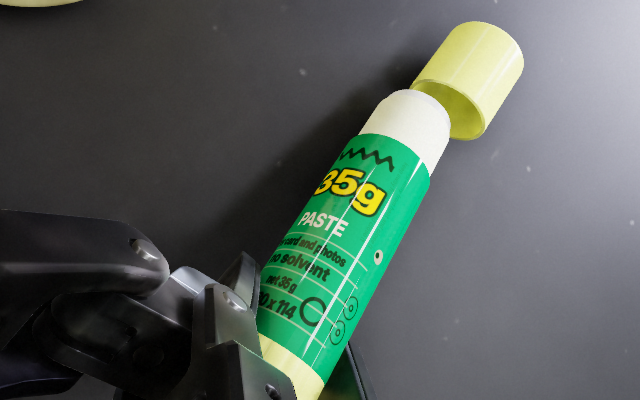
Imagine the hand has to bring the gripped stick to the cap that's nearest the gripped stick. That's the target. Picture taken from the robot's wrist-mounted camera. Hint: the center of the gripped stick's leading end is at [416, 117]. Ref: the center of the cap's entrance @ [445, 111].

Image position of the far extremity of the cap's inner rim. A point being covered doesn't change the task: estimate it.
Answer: [432, 127]
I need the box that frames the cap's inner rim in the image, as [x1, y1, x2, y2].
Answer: [411, 82, 481, 138]
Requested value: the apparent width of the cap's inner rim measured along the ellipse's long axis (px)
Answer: 79
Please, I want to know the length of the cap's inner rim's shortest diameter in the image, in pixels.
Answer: 44
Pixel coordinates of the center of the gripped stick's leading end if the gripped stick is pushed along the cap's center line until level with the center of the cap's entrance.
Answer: [429, 99]
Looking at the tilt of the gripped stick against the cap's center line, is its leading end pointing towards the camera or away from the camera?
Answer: Away
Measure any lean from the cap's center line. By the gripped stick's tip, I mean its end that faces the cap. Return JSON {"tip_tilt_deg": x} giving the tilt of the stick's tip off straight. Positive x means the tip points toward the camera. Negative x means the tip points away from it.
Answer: {"tip_tilt_deg": -12}
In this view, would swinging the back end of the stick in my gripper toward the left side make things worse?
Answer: No
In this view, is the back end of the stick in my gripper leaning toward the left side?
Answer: No
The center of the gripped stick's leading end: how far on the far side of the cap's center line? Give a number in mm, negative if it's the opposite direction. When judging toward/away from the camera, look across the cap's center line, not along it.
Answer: -0.6
